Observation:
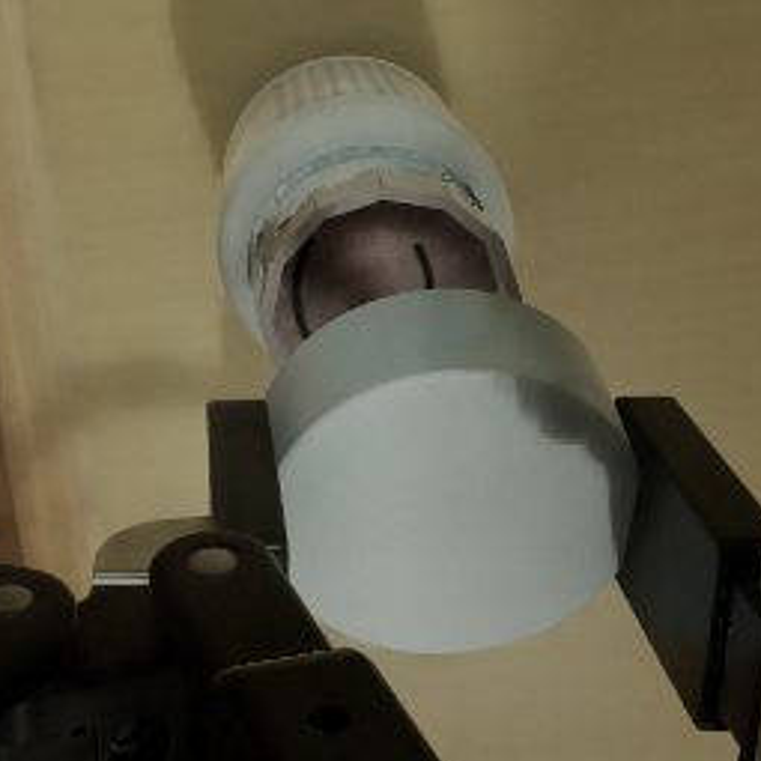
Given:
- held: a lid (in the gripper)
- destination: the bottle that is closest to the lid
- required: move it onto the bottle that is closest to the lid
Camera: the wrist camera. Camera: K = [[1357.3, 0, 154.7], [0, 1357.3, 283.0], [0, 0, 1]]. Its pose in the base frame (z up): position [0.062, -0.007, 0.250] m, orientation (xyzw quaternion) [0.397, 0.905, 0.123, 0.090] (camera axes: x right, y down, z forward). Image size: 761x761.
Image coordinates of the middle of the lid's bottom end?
(431, 434)
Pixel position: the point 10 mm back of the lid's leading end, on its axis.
(443, 486)
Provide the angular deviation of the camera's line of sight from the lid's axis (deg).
39
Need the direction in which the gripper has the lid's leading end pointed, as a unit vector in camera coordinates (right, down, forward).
[0.04, -0.53, 0.85]
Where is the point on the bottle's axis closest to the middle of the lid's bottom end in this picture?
(414, 386)
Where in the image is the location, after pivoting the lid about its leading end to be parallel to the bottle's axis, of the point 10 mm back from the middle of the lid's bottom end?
(442, 468)
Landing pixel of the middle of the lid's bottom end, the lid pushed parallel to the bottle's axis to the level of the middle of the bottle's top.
(405, 354)
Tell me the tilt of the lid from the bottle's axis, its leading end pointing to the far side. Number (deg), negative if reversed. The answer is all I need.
-15
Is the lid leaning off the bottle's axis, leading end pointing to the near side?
yes
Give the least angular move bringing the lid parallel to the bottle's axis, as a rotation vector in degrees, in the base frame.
[11, -10, 0]
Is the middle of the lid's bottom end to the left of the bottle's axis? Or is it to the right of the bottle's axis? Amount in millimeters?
0 mm
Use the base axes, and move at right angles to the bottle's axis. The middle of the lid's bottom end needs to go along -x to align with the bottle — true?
yes
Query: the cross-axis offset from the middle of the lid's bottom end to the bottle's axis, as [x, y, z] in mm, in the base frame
[-3.1, -6.2, 0.0]
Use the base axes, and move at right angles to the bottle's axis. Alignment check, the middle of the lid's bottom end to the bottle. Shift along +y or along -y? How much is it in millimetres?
6 mm -y
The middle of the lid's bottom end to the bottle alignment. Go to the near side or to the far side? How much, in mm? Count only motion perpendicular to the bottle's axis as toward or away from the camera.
7 mm to the near side
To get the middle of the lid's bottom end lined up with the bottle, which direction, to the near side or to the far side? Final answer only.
near side
